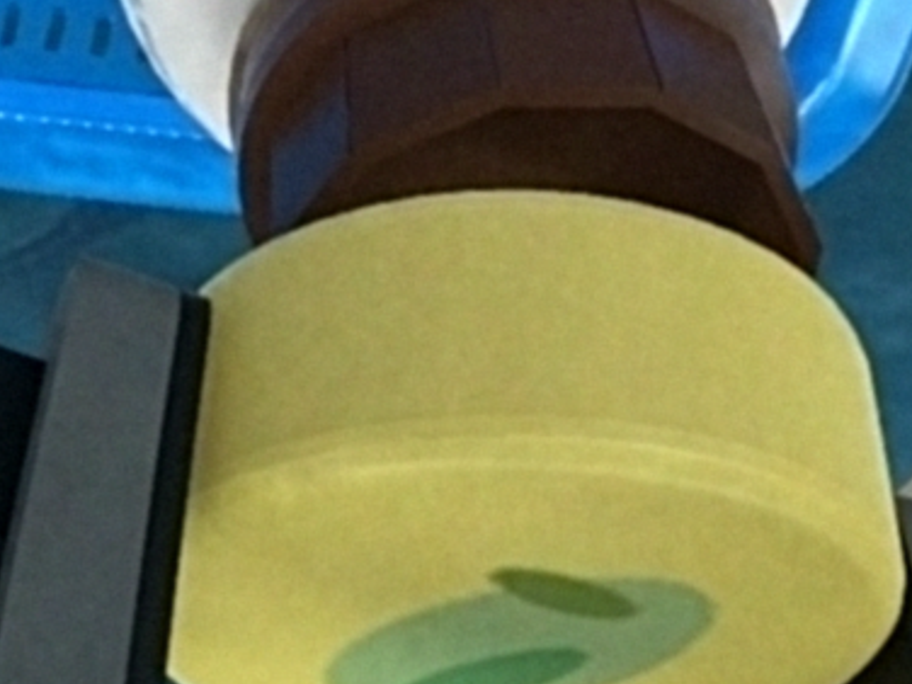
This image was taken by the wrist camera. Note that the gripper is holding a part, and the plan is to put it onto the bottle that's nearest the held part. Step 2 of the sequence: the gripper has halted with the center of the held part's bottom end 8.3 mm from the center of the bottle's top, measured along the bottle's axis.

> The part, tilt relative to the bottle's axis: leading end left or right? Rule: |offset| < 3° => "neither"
Right
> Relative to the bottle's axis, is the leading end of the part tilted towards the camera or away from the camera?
Towards
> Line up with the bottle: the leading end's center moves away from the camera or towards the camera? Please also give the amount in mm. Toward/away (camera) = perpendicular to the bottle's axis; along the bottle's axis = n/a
Away, 0.5 mm
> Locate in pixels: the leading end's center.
(511, 415)
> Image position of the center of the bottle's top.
(547, 309)
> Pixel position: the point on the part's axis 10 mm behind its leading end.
(511, 570)
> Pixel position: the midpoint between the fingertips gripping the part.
(480, 567)
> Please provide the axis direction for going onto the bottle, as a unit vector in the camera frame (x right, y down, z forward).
[-0.11, -0.54, 0.83]
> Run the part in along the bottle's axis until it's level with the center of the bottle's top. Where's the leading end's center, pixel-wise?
(495, 312)
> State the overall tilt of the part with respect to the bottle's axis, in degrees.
10°
